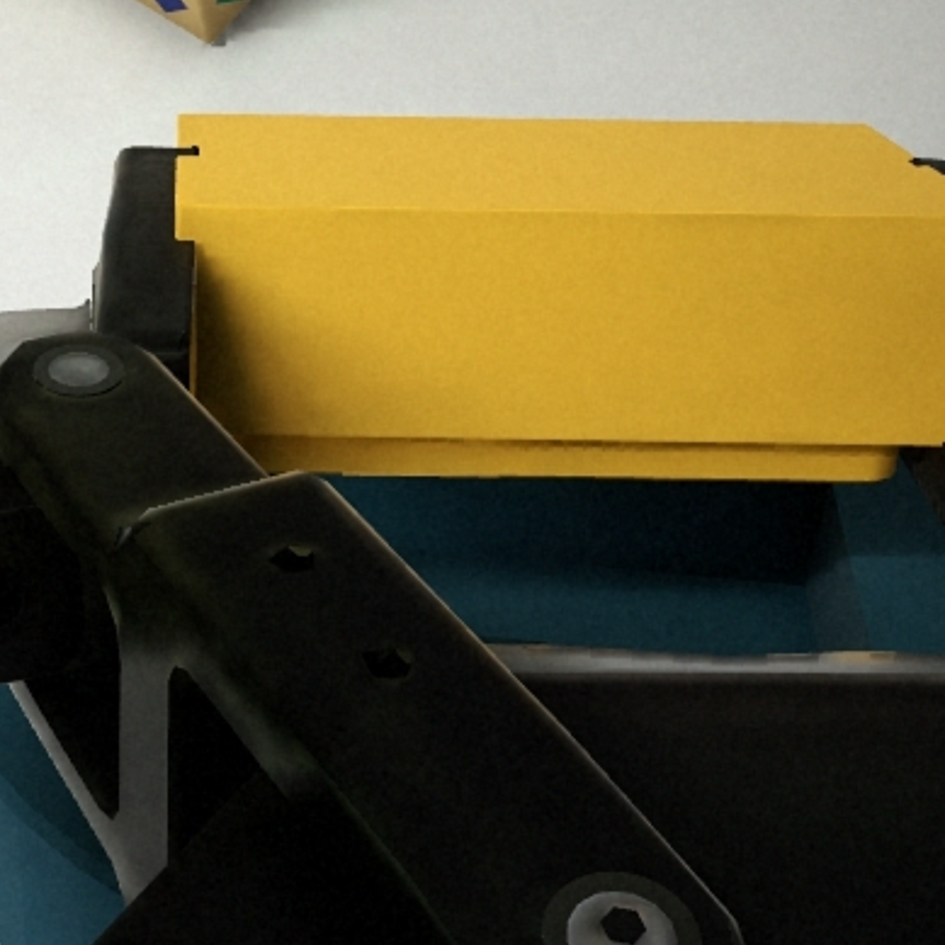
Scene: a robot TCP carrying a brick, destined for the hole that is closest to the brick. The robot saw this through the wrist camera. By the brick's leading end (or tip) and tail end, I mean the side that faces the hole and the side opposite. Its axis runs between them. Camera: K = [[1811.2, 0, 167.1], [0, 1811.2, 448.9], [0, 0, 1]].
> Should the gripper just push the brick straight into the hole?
No. Swing the brick's tail end 10 degrees towards the camera, pivoting on its leading end. Twist it 9 degrees clockwise, as seen from its tail end. Shift the brick 10.4 mm away from the camera. Then slide it straight in.
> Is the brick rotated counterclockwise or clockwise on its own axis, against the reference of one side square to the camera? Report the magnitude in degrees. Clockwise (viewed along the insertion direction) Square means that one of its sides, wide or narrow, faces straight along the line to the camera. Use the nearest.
Counterclockwise, 12 degrees
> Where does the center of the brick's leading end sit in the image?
(527, 419)
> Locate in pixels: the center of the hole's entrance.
(517, 537)
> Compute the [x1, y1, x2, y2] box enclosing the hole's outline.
[173, 424, 877, 676]
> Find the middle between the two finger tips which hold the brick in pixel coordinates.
(523, 221)
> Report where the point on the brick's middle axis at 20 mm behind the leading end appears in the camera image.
(549, 204)
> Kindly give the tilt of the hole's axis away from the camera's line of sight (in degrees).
55 degrees
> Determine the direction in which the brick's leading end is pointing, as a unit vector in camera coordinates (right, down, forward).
[-0.01, 0.92, 0.39]
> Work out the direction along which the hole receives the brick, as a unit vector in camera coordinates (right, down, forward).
[0.01, 0.84, 0.54]
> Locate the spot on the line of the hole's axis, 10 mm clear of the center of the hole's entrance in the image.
(527, 455)
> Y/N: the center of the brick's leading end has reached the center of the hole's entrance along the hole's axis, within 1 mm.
No
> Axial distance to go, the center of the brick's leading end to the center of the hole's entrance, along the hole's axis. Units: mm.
20.4 mm
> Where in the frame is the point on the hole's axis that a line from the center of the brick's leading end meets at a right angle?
(538, 363)
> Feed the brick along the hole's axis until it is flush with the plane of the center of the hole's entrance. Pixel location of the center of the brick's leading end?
(506, 599)
